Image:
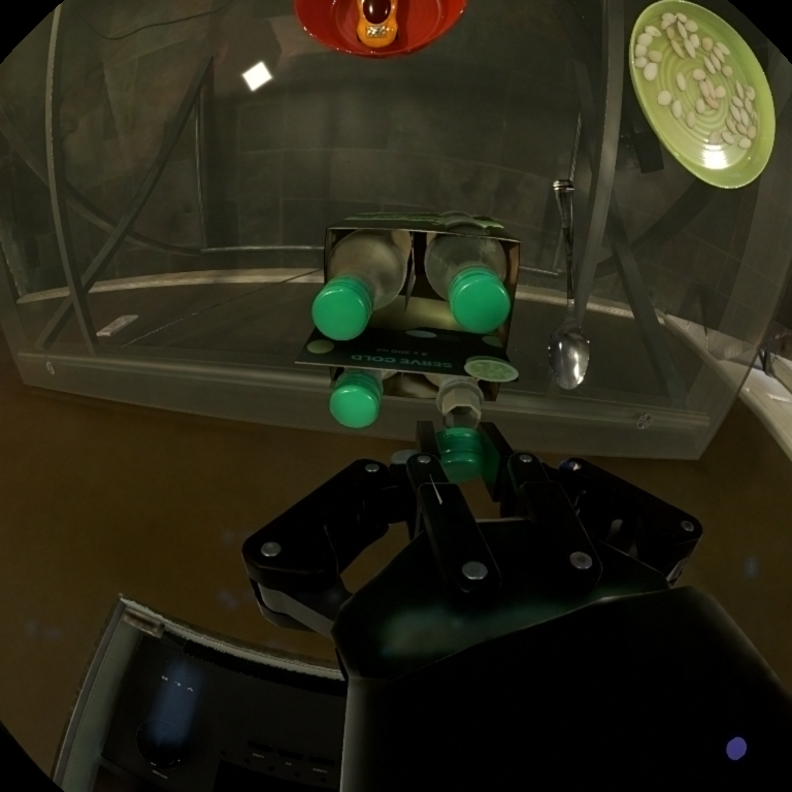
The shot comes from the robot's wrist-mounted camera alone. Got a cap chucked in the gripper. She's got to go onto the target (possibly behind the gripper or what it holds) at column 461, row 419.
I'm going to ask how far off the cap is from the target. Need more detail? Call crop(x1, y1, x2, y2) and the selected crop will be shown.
crop(400, 380, 510, 490)
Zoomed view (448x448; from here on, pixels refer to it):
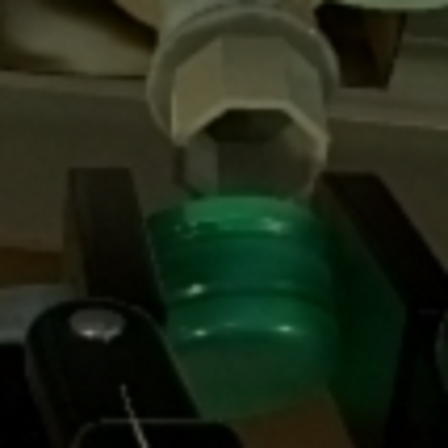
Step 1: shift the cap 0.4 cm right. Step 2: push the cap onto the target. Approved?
Not yet. Swing the cap's rear end 19° closer to the camera, pivoting on its leading end. Then make that move, and slide it straight on.
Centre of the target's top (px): [249, 160]
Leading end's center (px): [219, 247]
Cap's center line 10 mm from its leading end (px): [226, 324]
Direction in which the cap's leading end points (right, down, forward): [0.00, -0.81, 0.58]
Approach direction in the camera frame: [0.09, -0.58, 0.81]
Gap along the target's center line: 1.6 cm
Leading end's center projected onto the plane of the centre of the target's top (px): [214, 161]
